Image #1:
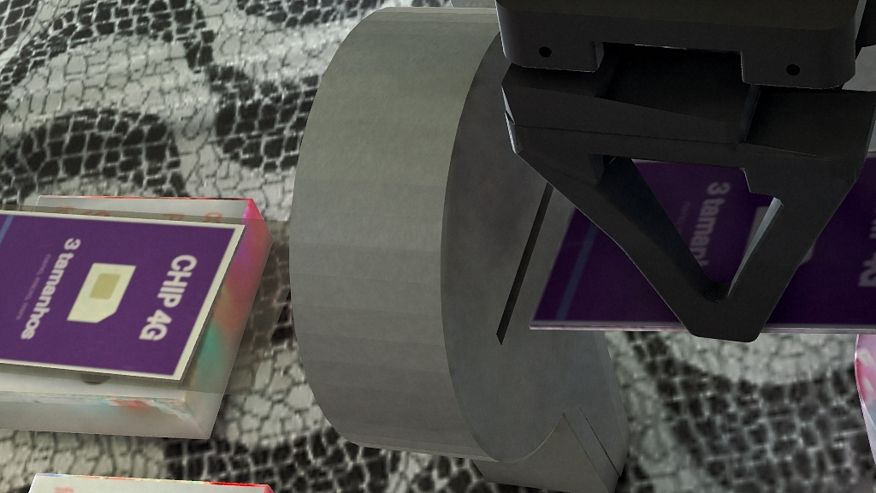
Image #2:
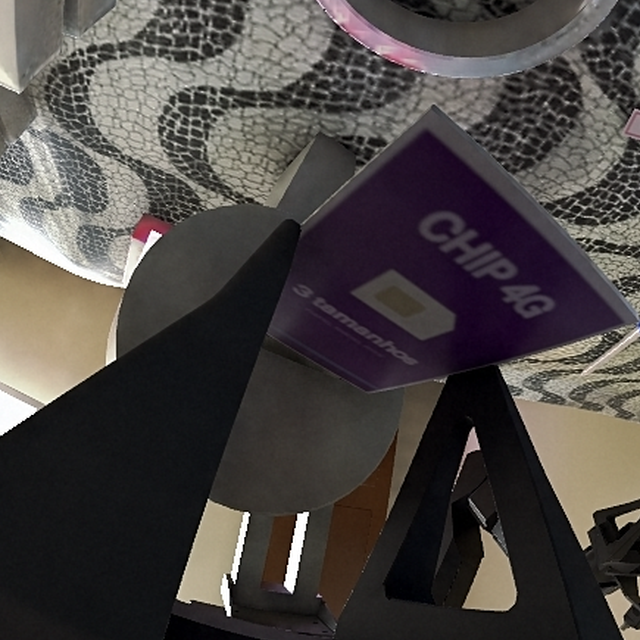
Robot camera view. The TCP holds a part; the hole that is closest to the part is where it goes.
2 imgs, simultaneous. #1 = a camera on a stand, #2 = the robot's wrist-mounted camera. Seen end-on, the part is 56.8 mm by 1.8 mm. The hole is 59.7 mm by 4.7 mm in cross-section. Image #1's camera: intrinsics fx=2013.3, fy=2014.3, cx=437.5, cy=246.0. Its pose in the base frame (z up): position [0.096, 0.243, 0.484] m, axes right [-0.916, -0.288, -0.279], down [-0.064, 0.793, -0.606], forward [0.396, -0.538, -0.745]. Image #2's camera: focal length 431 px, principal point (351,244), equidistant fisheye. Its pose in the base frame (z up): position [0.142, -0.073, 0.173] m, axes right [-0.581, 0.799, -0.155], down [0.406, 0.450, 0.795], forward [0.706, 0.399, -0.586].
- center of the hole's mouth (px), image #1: (533,237)
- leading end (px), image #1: (561,241)
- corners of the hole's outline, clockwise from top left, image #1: (562,134), (567,147), (501,345), (496,333)
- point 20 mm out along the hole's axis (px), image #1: (613,242)
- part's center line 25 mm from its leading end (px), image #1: (663,240)
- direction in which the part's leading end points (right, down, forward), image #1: [-0.91, 0.00, 0.41]
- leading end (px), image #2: (298,350)
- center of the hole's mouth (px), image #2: (283,350)
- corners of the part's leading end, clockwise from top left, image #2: (223,299), (369,388), (367,393), (220,304)
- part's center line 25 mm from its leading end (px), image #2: (340,333)
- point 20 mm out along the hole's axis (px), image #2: (315,335)
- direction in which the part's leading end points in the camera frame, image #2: [-0.54, 0.38, 0.75]
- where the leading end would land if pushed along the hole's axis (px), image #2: (287,355)
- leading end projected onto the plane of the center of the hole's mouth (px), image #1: (529,239)

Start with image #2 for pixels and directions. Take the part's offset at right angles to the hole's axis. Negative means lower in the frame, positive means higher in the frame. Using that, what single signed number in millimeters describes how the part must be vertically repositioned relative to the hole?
+2.2 mm

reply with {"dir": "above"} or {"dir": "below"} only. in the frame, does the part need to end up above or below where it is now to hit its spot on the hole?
{"dir": "above"}

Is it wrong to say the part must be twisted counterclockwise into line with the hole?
No

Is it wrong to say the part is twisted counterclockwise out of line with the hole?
Yes

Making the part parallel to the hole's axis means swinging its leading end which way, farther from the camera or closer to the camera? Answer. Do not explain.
closer

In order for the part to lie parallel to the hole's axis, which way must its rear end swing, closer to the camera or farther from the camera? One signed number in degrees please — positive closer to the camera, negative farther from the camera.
-4

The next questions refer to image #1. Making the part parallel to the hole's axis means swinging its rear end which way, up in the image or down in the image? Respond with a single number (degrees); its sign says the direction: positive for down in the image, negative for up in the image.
+4
